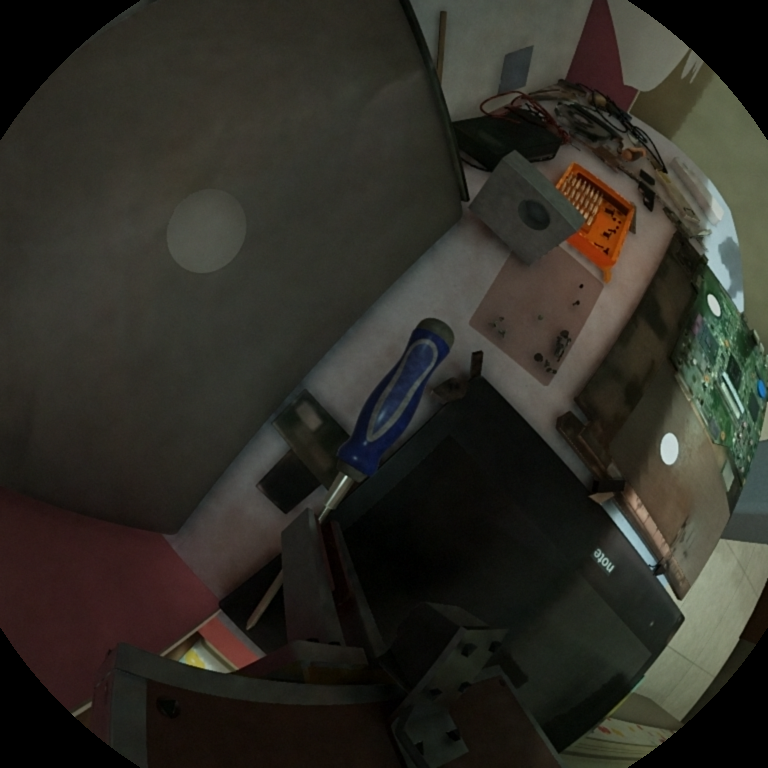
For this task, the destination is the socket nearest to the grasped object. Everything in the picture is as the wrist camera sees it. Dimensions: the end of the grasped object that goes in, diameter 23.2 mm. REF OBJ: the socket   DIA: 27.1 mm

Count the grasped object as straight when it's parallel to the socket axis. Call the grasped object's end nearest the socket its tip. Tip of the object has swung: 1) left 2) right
1
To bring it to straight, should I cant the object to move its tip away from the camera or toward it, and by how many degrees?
Tip toward the camera, 7°
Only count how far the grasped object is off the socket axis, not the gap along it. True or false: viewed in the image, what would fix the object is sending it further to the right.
False
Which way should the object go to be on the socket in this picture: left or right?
left
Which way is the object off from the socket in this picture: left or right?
right
